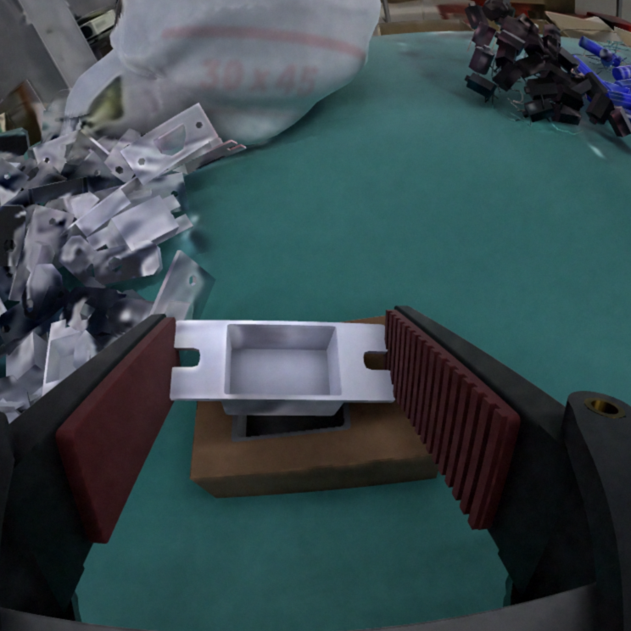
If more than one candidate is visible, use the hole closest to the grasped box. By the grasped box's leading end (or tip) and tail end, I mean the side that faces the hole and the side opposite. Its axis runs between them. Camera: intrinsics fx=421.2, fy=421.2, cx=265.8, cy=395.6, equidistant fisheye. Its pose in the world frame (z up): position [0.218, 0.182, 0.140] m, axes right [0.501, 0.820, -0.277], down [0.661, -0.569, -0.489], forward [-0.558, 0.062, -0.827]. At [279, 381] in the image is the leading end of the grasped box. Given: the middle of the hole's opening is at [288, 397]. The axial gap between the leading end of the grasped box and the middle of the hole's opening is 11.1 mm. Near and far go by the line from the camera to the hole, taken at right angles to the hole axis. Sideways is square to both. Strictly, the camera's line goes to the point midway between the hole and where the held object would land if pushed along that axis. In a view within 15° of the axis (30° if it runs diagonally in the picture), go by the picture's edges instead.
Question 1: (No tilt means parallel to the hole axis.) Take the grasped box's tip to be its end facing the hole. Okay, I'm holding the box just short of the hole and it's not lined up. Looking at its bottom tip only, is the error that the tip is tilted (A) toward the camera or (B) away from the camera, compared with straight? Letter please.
B
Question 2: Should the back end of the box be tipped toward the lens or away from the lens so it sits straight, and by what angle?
Away from the lens, 13°
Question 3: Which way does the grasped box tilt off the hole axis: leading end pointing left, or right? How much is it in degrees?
14° left
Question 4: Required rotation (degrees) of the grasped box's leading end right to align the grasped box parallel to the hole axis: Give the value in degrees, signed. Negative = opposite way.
14
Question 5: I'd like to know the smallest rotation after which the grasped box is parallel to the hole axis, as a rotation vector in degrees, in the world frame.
[11, -16, 0]
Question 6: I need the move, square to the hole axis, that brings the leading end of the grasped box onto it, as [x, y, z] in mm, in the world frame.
[-0.2, 0.4, 0.0]
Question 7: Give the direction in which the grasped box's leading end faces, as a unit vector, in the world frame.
[-0.27, -0.19, -0.94]
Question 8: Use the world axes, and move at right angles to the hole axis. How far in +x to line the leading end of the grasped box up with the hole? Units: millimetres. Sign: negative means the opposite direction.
-0.2
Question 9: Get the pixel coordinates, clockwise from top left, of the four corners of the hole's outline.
[240, 372], [338, 358], [344, 425], [236, 437]
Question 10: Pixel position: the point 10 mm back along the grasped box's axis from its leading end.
[281, 365]
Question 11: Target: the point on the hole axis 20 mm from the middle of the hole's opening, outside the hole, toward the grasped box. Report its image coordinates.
[272, 363]
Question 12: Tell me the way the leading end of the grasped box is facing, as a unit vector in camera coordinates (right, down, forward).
[-0.03, 0.39, 0.92]
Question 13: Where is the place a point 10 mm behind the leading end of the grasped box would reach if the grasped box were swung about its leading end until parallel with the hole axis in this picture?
[270, 362]
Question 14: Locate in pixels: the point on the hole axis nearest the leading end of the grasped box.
[280, 379]
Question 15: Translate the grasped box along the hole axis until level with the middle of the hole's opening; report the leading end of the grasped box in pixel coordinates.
[288, 398]
